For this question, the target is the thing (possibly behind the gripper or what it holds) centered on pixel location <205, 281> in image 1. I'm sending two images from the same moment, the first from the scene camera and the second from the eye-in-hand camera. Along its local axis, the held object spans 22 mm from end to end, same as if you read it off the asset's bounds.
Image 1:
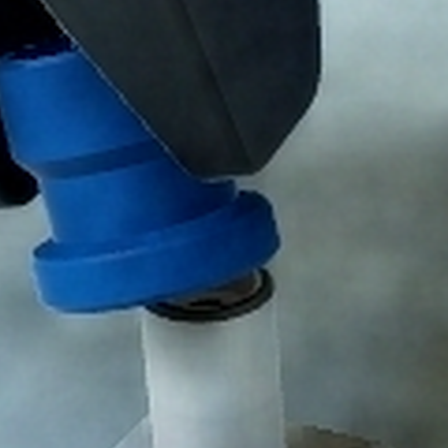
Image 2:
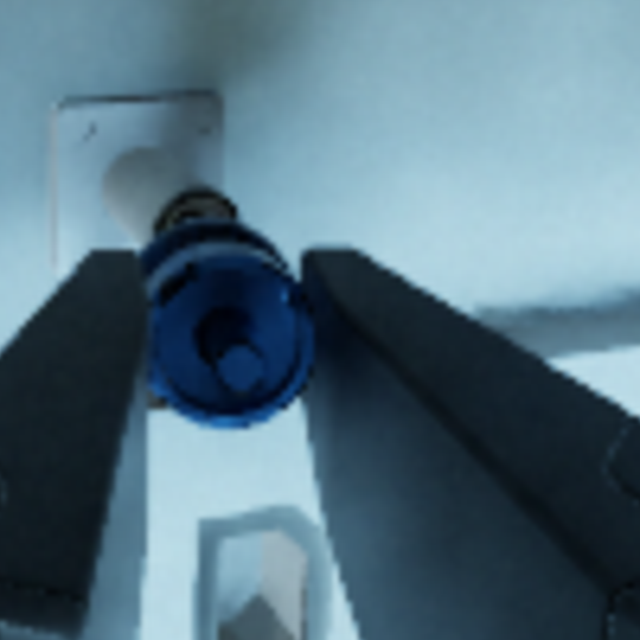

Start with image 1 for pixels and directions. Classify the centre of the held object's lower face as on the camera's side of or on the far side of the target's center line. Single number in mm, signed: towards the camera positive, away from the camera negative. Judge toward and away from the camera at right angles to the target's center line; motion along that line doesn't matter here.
+4.2
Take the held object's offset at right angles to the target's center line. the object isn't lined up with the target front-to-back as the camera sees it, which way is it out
forward, toward the camera
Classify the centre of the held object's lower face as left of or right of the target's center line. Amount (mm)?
left, 2.6 mm
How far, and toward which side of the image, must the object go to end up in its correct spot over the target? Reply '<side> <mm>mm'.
right 2.6mm
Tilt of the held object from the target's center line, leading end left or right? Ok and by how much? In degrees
right, 9°
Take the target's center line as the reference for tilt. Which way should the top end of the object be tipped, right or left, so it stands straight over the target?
It should be tipped right.
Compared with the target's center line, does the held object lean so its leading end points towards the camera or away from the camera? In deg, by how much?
towards, 17°
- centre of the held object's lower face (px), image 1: [161, 277]
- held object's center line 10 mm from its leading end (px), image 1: [120, 118]
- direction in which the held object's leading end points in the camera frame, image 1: [0.26, 0.96, 0.11]
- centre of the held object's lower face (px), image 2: [208, 300]
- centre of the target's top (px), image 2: [198, 235]
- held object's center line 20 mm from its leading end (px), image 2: [236, 360]
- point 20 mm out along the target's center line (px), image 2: [300, 320]
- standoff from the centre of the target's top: 2.8 mm
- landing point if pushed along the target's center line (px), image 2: [197, 289]
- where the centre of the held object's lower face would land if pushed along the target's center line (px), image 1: [164, 317]
